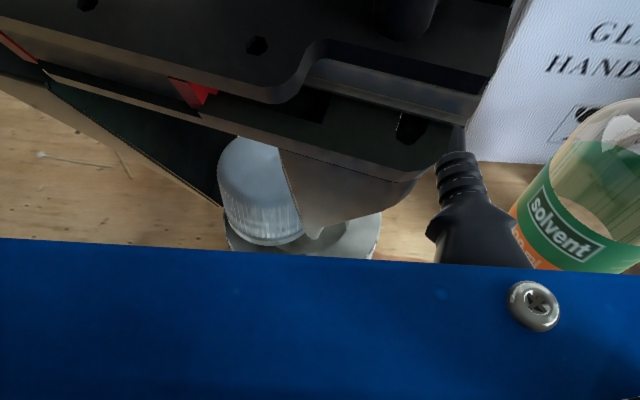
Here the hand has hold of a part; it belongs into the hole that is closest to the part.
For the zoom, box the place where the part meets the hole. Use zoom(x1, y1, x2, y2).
zoom(80, 90, 340, 350)
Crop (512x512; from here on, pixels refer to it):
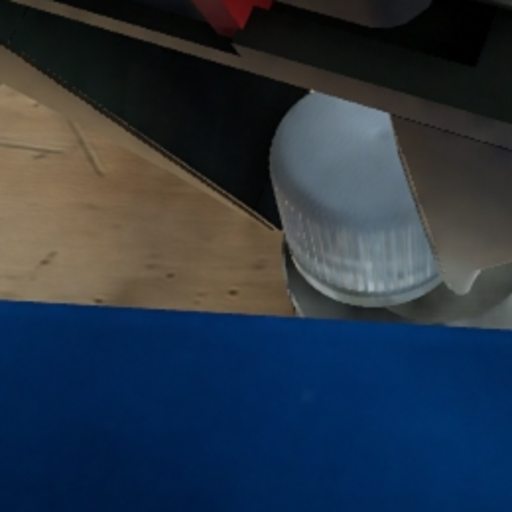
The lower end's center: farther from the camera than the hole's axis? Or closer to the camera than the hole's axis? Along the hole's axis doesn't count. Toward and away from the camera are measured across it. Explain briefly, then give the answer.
Lower end at [377, 228], hole at [439, 236]
Gap along the axis ≈ 0.7 mm
Pushed straight in, it lands at [378, 230]
Its miss has a component of 9.7 px farther from the camera
Scale that way ≈ 4.69 px/mm
Offset = 9.7 / 4.69 = 2.1 mm
Final answer: Farther
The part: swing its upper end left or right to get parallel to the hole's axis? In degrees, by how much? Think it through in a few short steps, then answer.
Lower end at [377, 228]
20 mm back along its center line: [371, 157]
If it were straight, that would be at [370, 159]
The difference has a component of 1.5 px right
At about 6.39 px/mm, that's 1.5 / 6.39 = 0.2 mm
Its upper end leans asin(0.2 / 20) = 1° that way, so its lower end points left
Final answer: Left, 1°
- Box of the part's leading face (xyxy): [287, 159, 465, 306]
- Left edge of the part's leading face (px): [287, 232]
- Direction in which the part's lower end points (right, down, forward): [-0.05, 0.57, 0.82]
